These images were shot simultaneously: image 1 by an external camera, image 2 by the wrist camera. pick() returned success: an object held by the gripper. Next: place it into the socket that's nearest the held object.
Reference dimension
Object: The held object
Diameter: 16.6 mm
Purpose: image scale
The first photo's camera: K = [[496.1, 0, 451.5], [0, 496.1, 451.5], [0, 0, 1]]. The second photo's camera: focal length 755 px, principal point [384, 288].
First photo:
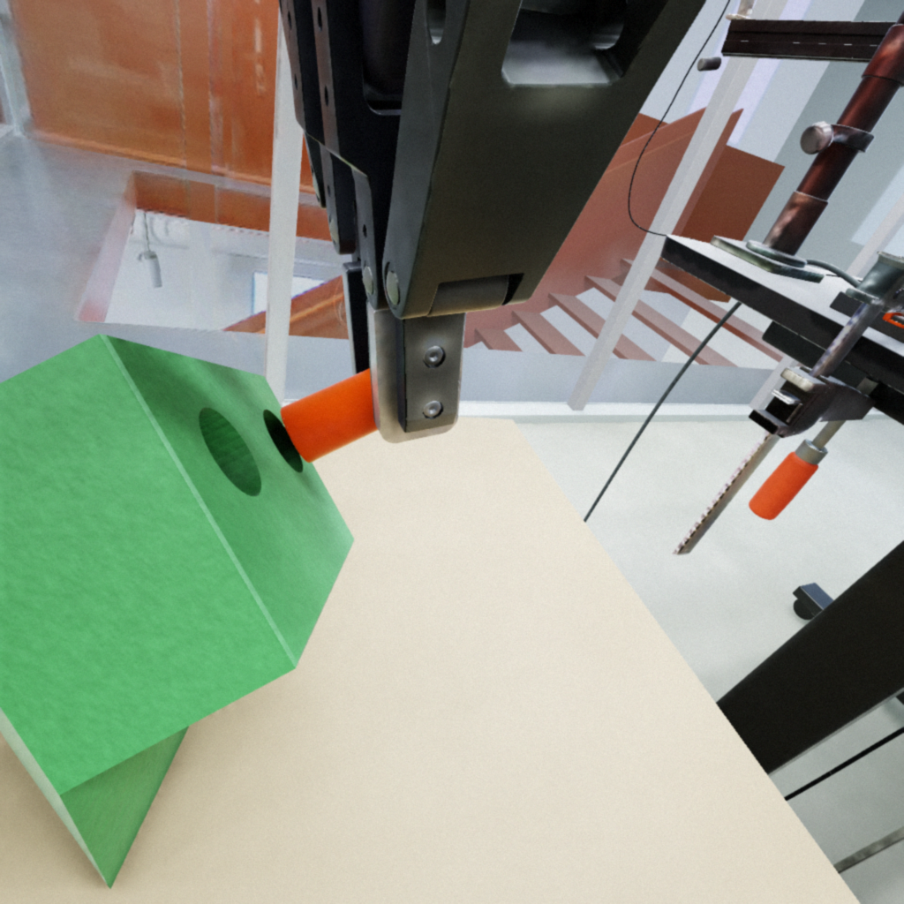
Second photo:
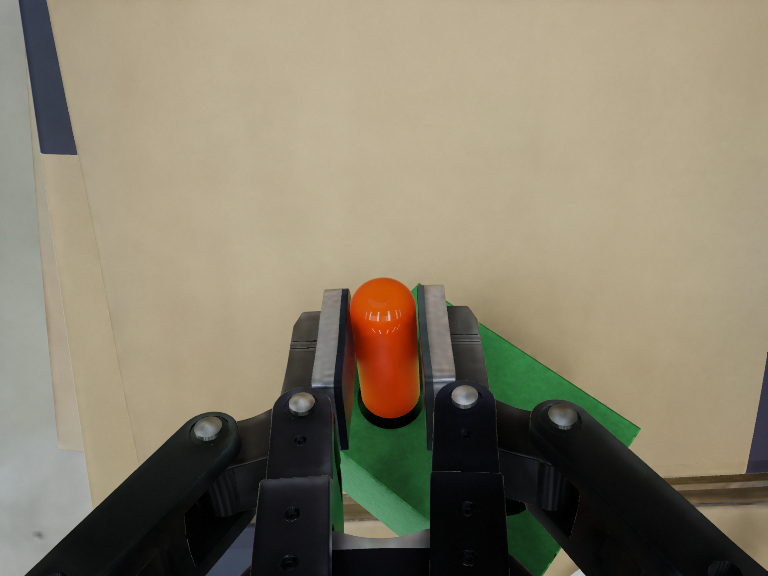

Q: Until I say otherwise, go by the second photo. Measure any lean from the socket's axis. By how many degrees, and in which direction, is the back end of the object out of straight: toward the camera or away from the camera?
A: 4.0°, away from the camera
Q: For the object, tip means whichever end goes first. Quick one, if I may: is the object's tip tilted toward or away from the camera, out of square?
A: Toward
